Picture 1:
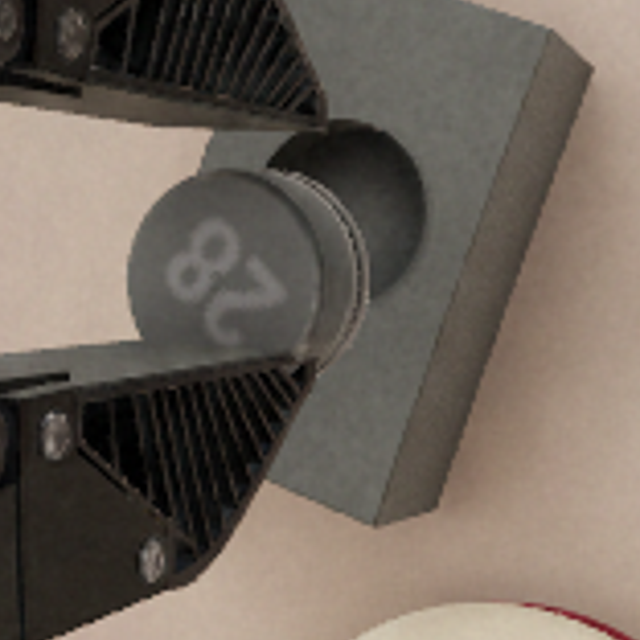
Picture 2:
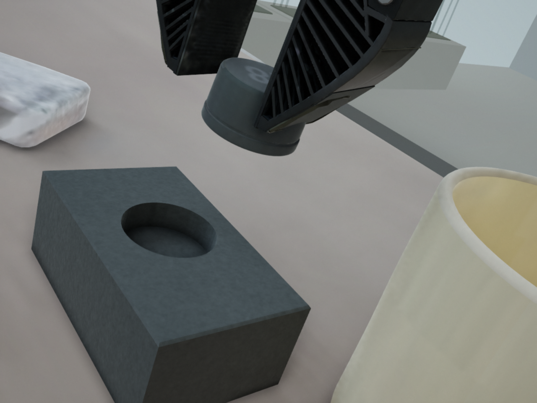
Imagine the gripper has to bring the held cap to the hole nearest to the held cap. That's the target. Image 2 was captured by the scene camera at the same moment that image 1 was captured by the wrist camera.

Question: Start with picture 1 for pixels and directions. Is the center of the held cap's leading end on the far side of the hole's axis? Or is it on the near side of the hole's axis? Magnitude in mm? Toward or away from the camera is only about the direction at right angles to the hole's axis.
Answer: near side, 9 mm
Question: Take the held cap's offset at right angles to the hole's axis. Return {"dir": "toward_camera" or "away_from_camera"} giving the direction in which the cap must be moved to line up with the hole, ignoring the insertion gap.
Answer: {"dir": "away_from_camera"}
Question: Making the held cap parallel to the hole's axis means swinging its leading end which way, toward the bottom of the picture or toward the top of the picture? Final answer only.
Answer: down
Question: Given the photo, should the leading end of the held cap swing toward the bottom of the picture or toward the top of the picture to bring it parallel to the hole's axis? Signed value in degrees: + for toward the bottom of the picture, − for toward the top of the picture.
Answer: 4
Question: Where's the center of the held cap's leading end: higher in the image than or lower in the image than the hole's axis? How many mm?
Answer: lower, 12 mm
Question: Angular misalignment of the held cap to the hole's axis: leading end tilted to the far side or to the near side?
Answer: far side
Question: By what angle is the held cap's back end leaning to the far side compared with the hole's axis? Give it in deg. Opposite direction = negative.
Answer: -2
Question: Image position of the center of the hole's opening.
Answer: [336, 213]
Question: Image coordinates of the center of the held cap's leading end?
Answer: [270, 279]
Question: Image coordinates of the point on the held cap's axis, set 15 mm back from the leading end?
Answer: [225, 281]
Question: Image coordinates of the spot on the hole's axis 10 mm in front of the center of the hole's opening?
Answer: [314, 207]
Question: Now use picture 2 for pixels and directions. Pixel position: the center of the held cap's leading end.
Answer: [248, 130]
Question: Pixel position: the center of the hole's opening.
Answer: [170, 228]
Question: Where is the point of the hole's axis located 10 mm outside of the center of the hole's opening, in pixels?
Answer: [176, 203]
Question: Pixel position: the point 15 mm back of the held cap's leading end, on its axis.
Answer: [267, 85]
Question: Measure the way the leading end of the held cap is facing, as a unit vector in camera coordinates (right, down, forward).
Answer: [-0.37, 0.81, 0.46]
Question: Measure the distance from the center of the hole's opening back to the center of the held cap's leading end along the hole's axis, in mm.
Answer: 42 mm
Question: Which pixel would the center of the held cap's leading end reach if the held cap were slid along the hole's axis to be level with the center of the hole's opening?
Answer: [213, 242]
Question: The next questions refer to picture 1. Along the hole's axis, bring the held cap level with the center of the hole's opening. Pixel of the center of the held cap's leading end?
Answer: [373, 292]
